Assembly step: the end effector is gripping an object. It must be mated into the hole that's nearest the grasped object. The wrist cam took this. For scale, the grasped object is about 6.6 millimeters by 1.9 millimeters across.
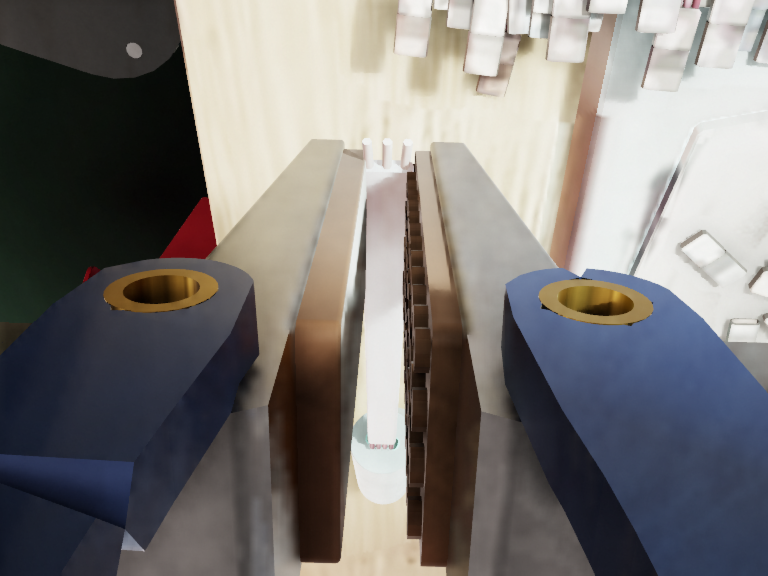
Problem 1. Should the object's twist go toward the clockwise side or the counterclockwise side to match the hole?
clockwise
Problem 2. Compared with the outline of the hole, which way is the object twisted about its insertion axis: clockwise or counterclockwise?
It's twisted counterclockwise.
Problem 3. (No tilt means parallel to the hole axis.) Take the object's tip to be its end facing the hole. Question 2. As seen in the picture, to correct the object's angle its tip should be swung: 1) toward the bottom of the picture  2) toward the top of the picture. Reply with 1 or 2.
2
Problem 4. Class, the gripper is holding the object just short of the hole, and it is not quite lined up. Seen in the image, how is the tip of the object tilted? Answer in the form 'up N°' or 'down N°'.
down 7°
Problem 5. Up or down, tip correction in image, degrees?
Up 7°
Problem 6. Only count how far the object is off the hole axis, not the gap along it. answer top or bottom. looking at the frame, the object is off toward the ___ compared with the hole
bottom
